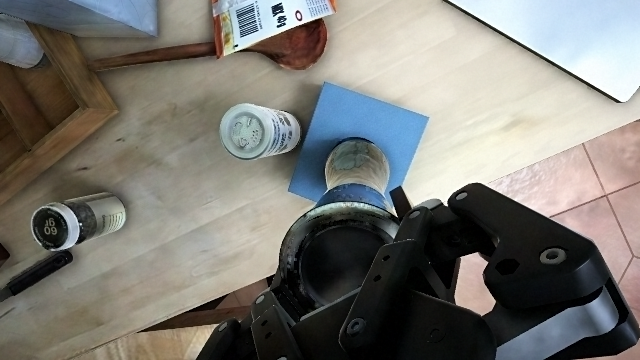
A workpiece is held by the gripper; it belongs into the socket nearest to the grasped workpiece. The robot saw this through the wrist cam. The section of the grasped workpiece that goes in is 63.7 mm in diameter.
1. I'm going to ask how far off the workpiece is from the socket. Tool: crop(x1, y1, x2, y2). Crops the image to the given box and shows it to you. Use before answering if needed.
crop(250, 90, 480, 320)
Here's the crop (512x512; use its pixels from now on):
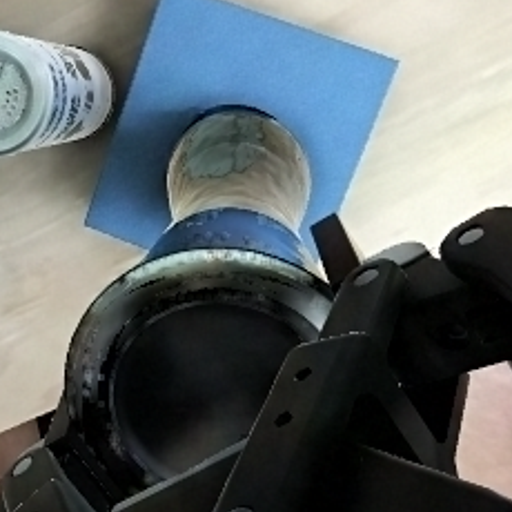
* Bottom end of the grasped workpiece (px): (238, 180)
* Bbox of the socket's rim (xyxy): [163, 104, 303, 242]
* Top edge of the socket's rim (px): (233, 103)
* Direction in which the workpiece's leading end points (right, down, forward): [0.11, -0.26, 0.96]
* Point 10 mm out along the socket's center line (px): (230, 176)
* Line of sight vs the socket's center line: 7°
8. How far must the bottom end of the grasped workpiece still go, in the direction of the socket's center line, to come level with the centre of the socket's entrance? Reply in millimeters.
Hard to tell from nearly end-on: roughly 0 to 18 mm. A side view would settle it.
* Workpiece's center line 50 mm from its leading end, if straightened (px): (230, 195)
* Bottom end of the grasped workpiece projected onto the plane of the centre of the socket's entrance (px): (239, 177)
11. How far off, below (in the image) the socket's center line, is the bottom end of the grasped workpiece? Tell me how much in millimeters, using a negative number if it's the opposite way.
1
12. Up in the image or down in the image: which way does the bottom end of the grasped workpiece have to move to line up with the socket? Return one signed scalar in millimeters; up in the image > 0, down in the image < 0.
1
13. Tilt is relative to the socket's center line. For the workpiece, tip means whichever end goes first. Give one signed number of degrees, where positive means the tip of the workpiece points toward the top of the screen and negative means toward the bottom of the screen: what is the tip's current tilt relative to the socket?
7
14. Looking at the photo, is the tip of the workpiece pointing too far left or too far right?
It's pointing too far left.
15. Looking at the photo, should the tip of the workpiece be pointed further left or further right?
It should be pointed further right.
